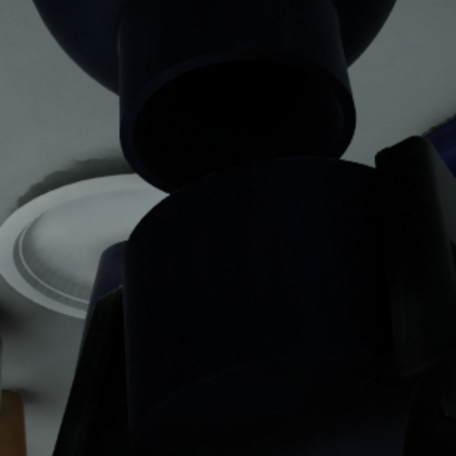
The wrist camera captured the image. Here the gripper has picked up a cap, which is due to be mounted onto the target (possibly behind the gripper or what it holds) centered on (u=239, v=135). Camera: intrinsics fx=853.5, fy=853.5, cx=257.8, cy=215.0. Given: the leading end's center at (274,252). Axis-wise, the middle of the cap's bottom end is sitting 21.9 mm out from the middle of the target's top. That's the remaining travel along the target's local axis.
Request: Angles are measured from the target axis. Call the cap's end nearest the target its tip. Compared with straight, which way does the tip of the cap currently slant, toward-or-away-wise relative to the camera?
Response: Away from the camera
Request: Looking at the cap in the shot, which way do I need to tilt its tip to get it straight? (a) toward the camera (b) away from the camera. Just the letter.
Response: a
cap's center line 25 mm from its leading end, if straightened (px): (297,425)
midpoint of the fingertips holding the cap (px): (287,253)
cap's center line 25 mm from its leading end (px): (304,422)
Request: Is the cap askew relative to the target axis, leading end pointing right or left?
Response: left
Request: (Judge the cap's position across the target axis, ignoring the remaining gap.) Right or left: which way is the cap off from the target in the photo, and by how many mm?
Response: Right, 3 mm
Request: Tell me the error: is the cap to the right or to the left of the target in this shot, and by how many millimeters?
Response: To the right, 3 millimeters
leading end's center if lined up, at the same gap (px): (252,257)
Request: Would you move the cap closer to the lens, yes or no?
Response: No
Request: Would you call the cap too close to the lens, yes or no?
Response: Yes
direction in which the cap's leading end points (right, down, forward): [-0.13, -0.80, 0.58]
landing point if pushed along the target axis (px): (259,130)
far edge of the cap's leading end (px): (282,324)
